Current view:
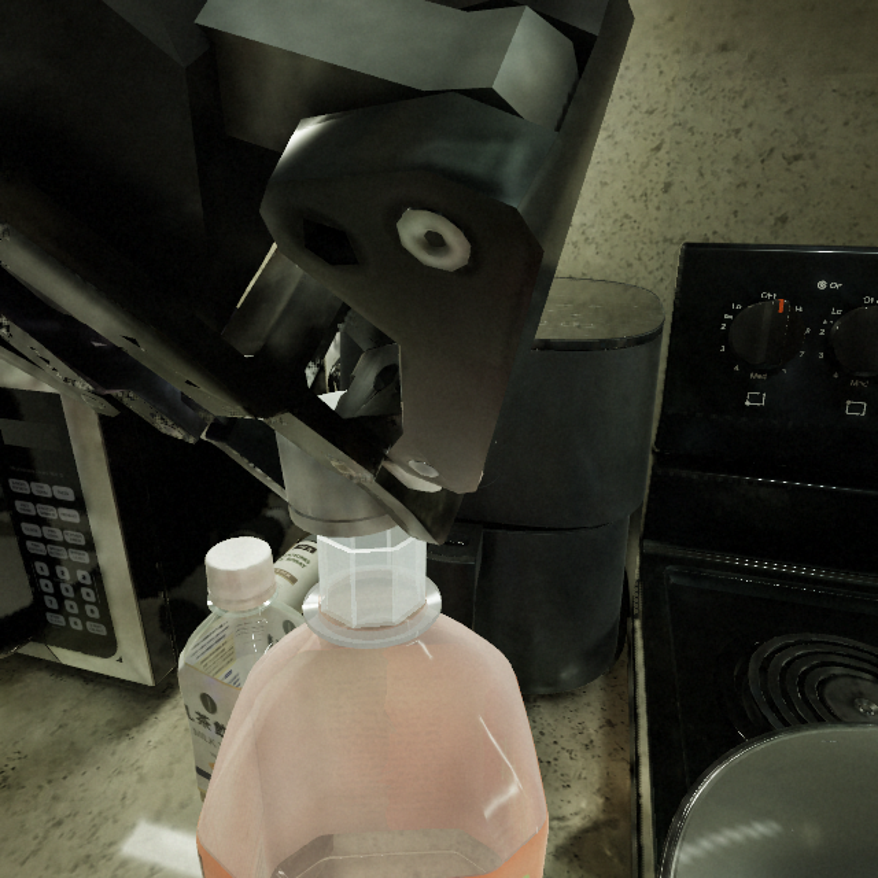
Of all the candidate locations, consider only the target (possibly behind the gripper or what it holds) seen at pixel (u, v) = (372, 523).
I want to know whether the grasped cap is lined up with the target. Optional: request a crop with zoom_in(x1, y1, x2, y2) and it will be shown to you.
zoom_in(220, 460, 440, 680)
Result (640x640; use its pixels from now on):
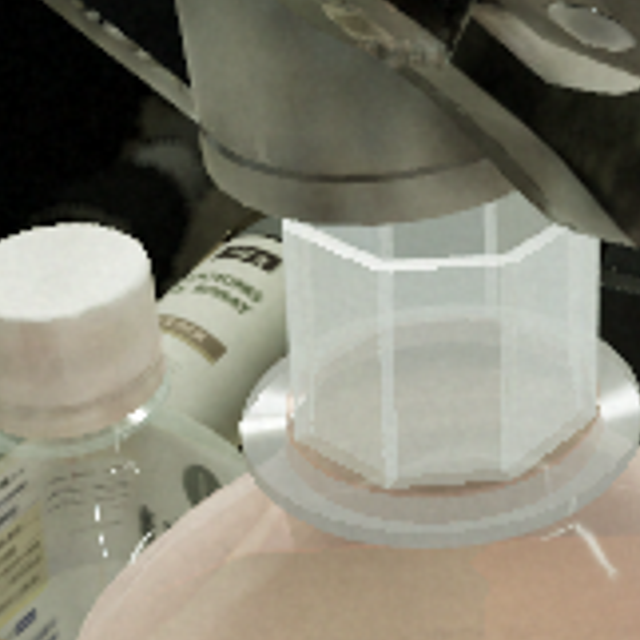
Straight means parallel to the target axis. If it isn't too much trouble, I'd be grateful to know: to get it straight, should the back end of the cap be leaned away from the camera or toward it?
Away
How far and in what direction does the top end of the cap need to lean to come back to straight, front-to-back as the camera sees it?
3° away from the camera
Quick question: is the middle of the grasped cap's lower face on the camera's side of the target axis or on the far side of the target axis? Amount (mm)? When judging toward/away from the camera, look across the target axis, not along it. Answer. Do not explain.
3 mm to the far side
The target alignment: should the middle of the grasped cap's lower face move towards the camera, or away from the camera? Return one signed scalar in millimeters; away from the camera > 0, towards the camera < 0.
-3
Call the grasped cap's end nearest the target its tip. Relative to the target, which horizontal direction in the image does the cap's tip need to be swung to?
Left
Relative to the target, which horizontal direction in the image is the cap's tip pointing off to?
Right
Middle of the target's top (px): [442, 186]
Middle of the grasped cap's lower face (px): [403, 124]
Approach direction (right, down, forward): [-0.01, 0.93, 0.36]
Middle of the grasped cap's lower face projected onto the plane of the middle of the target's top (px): [405, 169]
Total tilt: 6°
